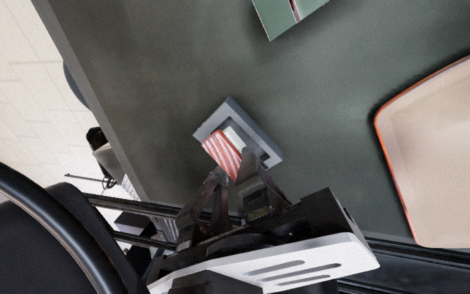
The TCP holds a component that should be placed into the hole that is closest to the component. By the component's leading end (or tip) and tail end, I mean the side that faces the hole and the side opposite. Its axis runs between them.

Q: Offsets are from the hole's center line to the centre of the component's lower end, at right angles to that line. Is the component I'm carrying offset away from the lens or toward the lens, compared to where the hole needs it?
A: It's offset away from the lens.
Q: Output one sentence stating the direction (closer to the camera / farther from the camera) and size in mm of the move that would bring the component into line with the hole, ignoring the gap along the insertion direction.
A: Move it 8 mm closer to the camera.
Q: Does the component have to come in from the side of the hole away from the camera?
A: Yes
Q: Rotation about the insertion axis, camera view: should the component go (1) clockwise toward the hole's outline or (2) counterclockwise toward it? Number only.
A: 2
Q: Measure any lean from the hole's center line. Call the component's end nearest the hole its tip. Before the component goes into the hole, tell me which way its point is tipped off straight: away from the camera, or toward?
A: Away
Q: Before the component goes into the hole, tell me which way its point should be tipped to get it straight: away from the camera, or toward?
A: Toward
